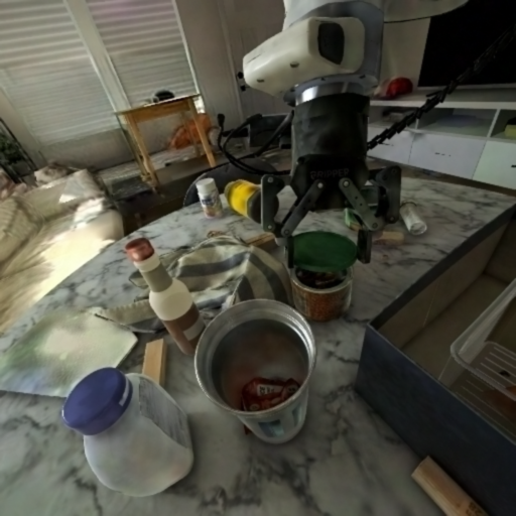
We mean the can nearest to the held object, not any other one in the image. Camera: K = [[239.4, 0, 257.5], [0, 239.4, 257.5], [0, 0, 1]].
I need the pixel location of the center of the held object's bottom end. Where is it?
[319, 251]

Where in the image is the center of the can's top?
[320, 268]

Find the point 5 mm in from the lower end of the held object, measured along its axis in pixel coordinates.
[320, 248]

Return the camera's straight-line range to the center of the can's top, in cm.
34.0 cm

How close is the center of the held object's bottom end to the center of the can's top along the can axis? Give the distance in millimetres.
30 mm

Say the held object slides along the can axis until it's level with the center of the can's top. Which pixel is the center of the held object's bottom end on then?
[320, 268]

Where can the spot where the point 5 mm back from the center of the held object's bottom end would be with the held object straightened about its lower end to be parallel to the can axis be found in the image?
[319, 248]

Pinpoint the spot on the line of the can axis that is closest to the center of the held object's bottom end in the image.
[320, 251]

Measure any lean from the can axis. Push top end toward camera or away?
toward
